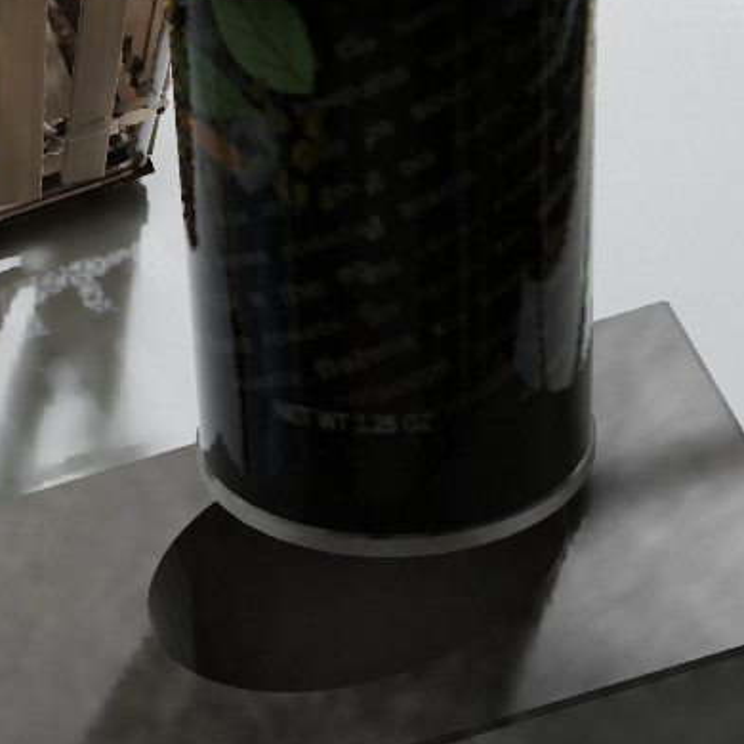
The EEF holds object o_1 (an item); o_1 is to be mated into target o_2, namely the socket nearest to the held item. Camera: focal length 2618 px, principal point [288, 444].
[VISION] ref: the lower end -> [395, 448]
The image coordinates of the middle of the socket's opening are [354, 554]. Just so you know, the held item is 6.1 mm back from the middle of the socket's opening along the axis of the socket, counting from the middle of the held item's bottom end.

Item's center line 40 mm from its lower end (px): [384, 83]
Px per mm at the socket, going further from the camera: 5.5
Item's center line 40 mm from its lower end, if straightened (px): [294, 97]
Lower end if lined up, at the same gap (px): [339, 504]
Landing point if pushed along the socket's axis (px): [409, 497]
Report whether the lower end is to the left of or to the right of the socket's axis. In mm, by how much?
Right, 7.0 mm
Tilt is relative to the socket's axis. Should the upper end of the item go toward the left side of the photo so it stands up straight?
Yes
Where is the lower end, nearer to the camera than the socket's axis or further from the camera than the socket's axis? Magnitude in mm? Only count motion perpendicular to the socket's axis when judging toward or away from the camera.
Further, 7.3 mm
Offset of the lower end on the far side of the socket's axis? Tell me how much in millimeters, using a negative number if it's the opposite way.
+7.3
